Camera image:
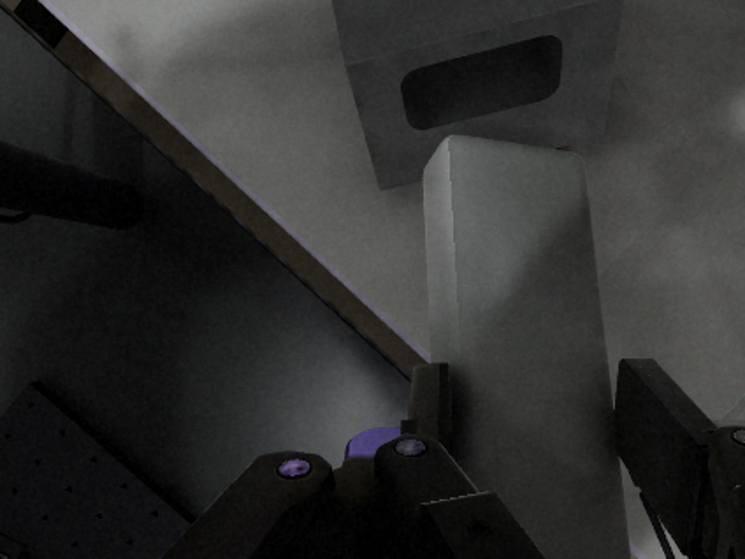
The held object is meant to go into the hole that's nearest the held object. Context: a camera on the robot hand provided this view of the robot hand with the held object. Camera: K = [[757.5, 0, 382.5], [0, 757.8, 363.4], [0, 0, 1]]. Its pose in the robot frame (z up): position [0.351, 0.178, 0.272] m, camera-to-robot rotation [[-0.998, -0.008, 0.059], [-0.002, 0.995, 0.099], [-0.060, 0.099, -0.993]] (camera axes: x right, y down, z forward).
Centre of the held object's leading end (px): (502,156)
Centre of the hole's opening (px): (481,85)
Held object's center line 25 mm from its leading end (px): (509,245)
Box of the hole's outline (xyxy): [397, 30, 563, 133]
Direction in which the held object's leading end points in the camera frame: [-0.03, -0.96, 0.28]
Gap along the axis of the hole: 25.1 mm
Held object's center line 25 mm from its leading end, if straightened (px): (526,236)
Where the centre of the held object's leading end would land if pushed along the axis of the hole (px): (481,84)

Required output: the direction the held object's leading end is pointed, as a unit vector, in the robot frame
[0.05, -0.93, -0.38]

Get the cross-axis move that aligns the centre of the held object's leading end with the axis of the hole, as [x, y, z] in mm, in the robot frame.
[-0.3, 0.1, -0.3]

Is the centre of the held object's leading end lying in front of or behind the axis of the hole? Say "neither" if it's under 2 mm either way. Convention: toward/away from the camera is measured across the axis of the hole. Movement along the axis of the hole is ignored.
neither

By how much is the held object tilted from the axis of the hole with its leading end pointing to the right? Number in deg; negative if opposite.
10

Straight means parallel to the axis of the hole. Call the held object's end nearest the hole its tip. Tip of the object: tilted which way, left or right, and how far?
10° to the right

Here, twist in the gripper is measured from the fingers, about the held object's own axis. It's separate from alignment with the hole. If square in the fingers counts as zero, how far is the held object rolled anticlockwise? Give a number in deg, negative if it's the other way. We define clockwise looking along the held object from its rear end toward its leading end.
-18

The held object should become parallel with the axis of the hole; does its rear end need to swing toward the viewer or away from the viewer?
Toward

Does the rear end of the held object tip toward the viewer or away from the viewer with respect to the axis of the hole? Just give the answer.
Away

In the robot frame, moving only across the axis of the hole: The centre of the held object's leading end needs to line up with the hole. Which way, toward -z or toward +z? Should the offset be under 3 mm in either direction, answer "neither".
neither

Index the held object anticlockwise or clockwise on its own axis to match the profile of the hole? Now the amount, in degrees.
25° anticlockwise

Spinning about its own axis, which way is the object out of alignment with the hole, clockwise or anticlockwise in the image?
It's out clockwise.

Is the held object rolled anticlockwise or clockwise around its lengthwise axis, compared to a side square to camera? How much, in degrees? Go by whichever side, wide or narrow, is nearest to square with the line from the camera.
28° clockwise
